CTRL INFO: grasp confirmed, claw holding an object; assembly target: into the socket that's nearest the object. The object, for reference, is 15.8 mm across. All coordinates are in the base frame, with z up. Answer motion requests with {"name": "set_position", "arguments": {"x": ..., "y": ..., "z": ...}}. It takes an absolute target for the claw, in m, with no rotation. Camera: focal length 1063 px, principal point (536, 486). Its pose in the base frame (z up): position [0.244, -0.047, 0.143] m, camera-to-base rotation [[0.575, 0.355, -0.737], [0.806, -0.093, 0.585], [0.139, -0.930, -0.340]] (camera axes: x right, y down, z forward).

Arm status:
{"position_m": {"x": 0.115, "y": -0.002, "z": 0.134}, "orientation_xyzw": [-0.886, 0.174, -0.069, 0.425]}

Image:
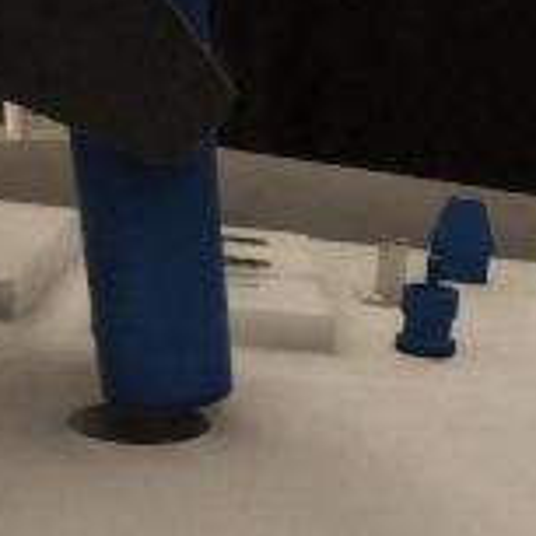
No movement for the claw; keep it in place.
{"name": "set_position", "arguments": {"x": 0.115, "y": -0.002, "z": 0.134}}
